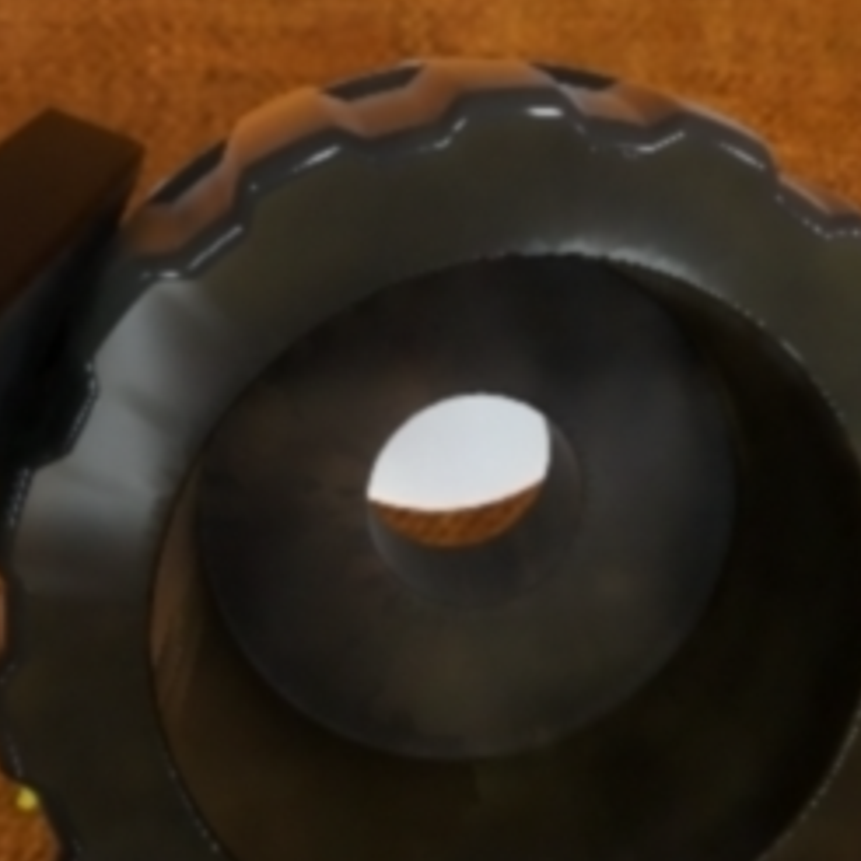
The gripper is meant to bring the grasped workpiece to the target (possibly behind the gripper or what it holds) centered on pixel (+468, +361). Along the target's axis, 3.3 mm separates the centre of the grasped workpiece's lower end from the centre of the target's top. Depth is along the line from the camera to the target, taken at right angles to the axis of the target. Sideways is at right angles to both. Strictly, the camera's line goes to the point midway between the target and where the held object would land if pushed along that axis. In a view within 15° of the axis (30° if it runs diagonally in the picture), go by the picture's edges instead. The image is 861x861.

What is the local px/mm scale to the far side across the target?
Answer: 11.9

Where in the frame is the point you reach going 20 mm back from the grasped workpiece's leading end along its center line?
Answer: x=495, y=545

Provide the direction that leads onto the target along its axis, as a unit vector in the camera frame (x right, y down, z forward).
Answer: [-0.17, -0.14, 0.98]

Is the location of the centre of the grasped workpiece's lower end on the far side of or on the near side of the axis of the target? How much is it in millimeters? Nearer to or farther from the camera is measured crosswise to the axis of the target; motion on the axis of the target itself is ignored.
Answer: 4.8 mm to the far side

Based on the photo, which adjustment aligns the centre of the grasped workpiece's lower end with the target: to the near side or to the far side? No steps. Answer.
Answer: Near side

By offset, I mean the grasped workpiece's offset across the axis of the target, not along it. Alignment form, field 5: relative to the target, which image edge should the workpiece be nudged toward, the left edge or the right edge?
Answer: Right edge

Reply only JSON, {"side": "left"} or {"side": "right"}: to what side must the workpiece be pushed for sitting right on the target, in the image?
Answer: {"side": "right"}

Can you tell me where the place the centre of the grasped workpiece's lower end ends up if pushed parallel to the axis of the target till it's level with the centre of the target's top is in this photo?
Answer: x=446, y=436

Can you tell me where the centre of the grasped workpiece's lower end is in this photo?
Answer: x=452, y=449

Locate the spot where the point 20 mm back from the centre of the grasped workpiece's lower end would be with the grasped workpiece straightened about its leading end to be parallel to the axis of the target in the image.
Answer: x=498, y=551

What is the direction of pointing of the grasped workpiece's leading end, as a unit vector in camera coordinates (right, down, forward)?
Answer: [-0.16, -0.12, 0.98]

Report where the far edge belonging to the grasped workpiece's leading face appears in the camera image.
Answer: x=617, y=760

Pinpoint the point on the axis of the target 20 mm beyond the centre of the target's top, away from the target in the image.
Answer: x=516, y=438
